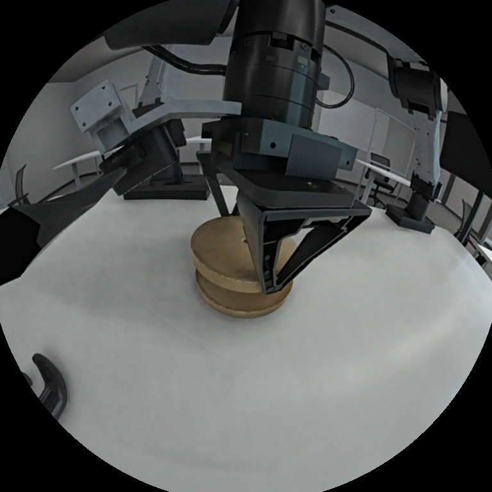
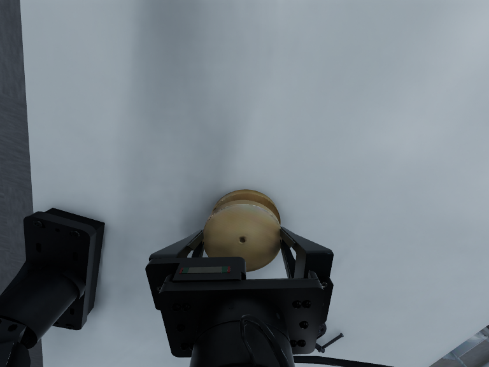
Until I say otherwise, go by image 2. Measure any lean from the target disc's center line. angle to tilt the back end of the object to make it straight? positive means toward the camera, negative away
-4.1°

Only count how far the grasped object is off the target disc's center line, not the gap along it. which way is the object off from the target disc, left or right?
left

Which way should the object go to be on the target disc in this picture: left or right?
right

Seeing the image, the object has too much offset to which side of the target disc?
The left
